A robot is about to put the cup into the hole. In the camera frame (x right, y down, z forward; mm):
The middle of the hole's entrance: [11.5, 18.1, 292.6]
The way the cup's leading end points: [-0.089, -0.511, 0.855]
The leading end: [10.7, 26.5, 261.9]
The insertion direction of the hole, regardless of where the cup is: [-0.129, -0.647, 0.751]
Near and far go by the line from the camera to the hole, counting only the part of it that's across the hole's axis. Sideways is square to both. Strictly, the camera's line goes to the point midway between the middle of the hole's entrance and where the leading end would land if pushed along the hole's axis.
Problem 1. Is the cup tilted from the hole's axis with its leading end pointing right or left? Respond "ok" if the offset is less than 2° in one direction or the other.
ok
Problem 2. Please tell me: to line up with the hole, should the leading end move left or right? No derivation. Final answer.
right
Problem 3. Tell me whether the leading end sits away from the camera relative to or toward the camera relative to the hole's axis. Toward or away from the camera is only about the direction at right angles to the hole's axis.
toward
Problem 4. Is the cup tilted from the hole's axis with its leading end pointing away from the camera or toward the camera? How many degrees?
away, 10°
